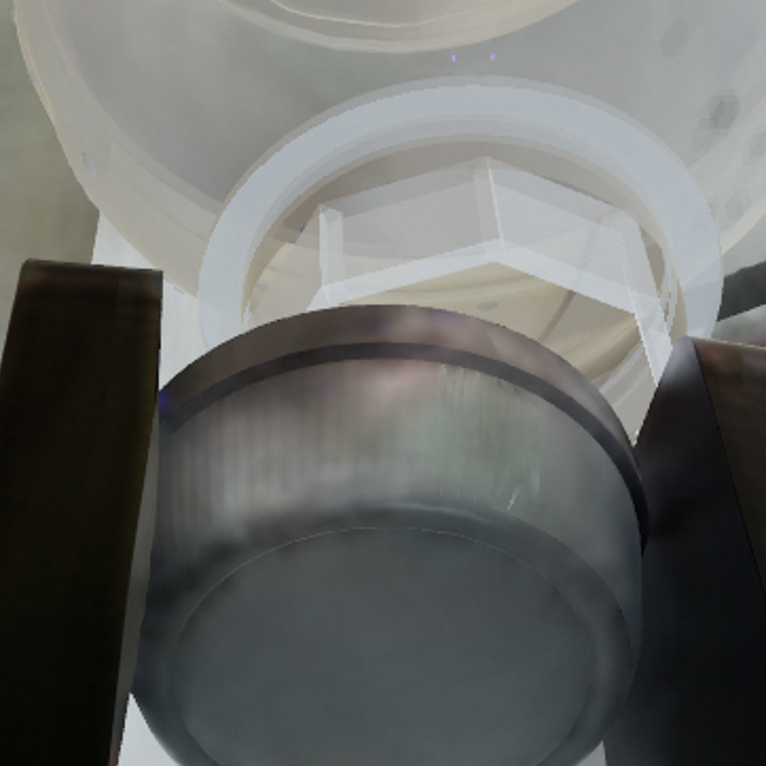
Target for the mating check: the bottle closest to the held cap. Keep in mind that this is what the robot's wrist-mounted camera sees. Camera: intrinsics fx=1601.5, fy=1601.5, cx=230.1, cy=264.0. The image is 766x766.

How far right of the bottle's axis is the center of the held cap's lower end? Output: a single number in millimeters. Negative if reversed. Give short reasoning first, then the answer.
Leading end at [372, 520], bottle at [468, 414]
Gap along the axis ≈ 3.7 mm
Pushed straight on, it lands at [370, 471]
Its miss has a component of 102.8 px left
Scale that way ≈ 17.84 px/mm
Offset = 102.8 / 17.84 = 5.8 mm
Final answer: -5.8

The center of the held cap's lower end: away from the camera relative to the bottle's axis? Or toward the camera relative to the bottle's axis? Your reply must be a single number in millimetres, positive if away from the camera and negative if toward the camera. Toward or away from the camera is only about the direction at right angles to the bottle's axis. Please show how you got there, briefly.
Leading end at [372, 520], bottle at [468, 414]
Gap along the axis ≈ 3.7 mm
Pushed straight on, it lands at [370, 471]
Its miss has a component of 50.0 px away from the camera
Scale that way ≈ 12.43 px/mm
Offset = 50.0 / 12.43 = 4.0 mm
Final answer: 4.0

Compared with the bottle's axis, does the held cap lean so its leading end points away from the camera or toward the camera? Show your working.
Leading end at [372, 520]
10 mm back along its center line: [380, 660]
If it were straight, that would be at [379, 670]
The difference has a component of 9.0 px toward the camera
At about 12.18 px/mm, that's 9.0 / 12.18 = 0.7 mm
Its rear end leans asin(0.7 / 10) = 4° that way, so its leading end points away from the camera
Final answer: Away

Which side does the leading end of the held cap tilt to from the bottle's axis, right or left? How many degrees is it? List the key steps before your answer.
Leading end at [372, 520]
10 mm back along its center line: [380, 660]
If it were straight, that would be at [379, 670]
The difference has a component of 2.4 px right
At about 19.81 px/mm, that's 2.4 / 19.81 = 0.1 mm
Its rear end leans asin(0.1 / 10) = 1° that way, so its leading end points left
Final answer: Left, 1°

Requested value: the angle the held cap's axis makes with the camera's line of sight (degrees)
44°

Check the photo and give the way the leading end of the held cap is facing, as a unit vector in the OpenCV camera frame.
[0.03, -0.58, 0.82]

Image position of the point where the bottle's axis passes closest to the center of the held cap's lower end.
[474, 463]
